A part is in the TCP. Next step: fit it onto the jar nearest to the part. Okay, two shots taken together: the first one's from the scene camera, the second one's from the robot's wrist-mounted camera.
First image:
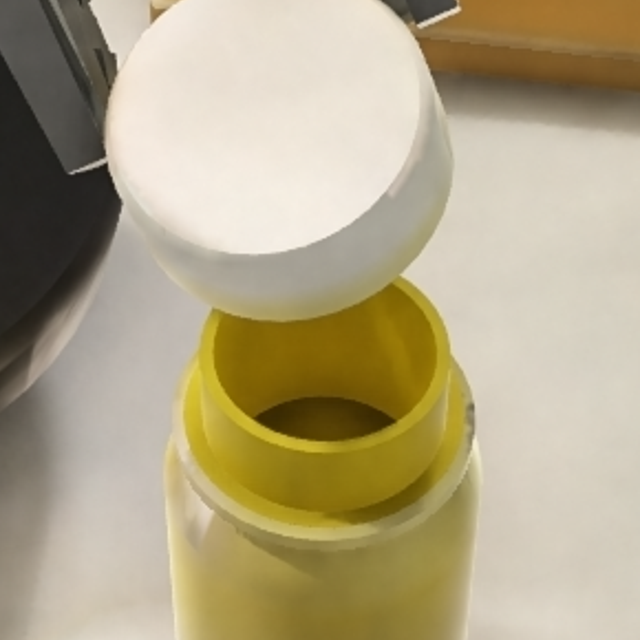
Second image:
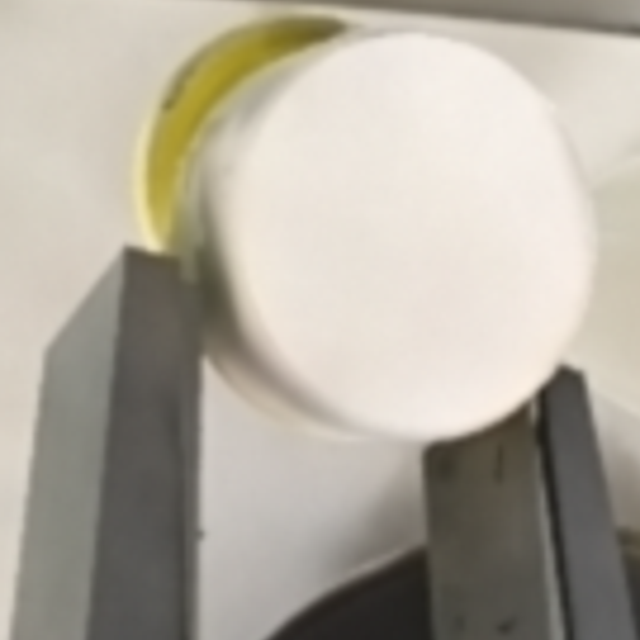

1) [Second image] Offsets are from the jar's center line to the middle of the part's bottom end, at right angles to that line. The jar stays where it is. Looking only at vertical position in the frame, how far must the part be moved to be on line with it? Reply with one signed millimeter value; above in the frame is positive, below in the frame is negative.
+4.9 mm

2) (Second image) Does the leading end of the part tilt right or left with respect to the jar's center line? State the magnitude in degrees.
left, 18 deg

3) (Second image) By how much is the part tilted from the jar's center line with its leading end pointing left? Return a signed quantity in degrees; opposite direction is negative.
18

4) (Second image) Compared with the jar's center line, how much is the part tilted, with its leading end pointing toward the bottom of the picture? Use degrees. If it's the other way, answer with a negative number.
7

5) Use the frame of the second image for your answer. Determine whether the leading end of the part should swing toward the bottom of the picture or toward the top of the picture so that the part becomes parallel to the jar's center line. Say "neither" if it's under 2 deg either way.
up

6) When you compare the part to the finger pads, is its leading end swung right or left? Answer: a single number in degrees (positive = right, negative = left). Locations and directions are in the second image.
4

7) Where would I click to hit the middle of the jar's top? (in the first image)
[325, 351]

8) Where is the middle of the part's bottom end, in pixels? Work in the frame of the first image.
[295, 176]

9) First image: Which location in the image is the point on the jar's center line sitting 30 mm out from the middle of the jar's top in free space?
[328, 152]

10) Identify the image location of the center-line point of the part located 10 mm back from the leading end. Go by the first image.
[273, 129]

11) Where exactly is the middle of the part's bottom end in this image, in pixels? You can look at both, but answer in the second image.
[349, 243]

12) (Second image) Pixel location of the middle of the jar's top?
[318, 180]

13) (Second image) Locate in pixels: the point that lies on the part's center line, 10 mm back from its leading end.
[403, 233]

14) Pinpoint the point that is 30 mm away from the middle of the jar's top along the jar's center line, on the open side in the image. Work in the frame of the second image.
[351, 184]

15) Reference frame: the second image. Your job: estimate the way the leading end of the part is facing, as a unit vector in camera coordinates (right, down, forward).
[-0.33, 0.00, 0.94]

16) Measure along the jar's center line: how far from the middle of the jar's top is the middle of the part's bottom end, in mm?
22.3 mm

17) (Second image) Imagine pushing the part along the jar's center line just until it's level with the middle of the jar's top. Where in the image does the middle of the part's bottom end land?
[325, 232]

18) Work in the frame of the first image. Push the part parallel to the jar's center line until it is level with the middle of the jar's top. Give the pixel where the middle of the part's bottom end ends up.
[295, 322]
